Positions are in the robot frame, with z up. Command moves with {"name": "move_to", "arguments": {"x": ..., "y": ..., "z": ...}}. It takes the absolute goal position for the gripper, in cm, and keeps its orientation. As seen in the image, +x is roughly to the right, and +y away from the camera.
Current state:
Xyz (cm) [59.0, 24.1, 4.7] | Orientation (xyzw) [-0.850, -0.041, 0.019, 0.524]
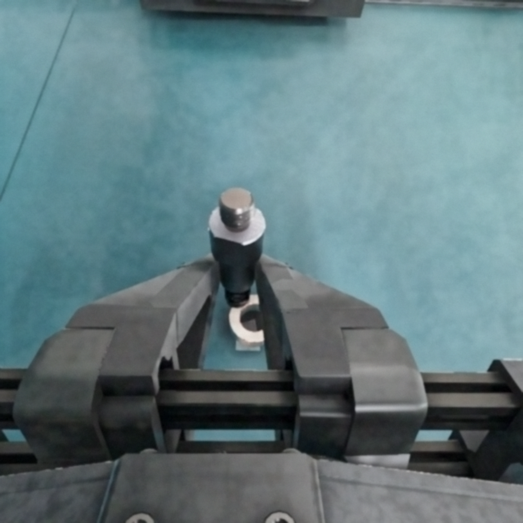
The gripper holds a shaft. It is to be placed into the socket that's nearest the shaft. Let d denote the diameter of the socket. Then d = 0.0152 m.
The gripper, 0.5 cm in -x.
{"name": "move_to", "arguments": {"x": 58.5, "y": 24.1, "z": 4.7}}

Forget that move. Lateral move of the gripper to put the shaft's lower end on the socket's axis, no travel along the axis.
{"name": "move_to", "arguments": {"x": 59.8, "y": 23.9, "z": 4.7}}
